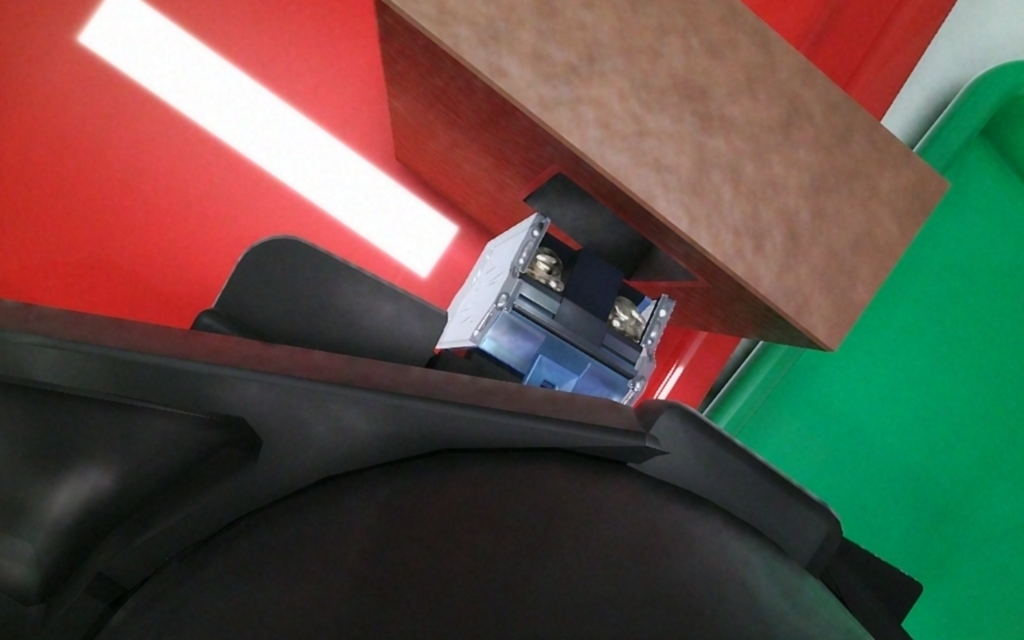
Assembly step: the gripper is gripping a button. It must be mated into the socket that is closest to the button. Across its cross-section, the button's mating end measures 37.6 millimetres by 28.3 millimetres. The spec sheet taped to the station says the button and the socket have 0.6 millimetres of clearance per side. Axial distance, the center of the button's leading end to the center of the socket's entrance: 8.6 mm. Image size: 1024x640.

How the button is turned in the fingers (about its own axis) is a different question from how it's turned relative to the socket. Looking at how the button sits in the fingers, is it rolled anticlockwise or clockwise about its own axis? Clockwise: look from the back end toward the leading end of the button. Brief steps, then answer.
Across its leading end, its midline runs from [510, 228] to [635, 307]
Square in the fingers, that would run from [508, 230] to [639, 306]
So it's rolled about 7° clockwise
So: clockwise
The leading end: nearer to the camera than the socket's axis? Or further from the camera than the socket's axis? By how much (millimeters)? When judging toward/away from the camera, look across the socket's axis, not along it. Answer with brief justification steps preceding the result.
Leading end at [574, 269], socket at [599, 235]
Gap along the axis ≈ 8.6 mm
Pushed straight in, it lands at [601, 231]
Its miss has a component of 4.9 px nearer to the camera
Scale that way ≈ 1.18 px/mm
Offset = 4.9 / 1.18 = 4.2 mm
So: nearer, 4.2 mm
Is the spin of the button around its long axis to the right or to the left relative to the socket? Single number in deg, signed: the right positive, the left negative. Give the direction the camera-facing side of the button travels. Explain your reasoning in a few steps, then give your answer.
Across its leading end, its midline runs from [510, 228] to [635, 307]
Matched to the socket, that would run from [508, 229] to [637, 307]
So it's rolled about 4° to the right
So: +4
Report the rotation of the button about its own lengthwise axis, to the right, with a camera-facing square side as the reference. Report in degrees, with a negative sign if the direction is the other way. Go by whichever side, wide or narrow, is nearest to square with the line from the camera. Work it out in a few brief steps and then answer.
Across its leading end, its midline runs from [510, 228] to [635, 307]
Square to the camera, that would run from [506, 233] to [643, 304]
So it's rolled about 16° to the right
So: +16
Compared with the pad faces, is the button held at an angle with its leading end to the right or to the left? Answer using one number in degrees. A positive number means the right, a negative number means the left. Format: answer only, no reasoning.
0
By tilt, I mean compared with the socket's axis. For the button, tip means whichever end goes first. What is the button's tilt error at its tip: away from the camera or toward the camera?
The tip is off by 9° away from the camera.
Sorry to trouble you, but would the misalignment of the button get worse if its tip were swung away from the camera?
Yes
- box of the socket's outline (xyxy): [521, 170, 701, 281]
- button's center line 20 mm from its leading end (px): [524, 364]
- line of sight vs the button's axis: 72°
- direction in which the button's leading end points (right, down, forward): [0.46, -0.86, 0.20]
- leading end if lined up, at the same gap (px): [573, 272]
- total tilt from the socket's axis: 12°
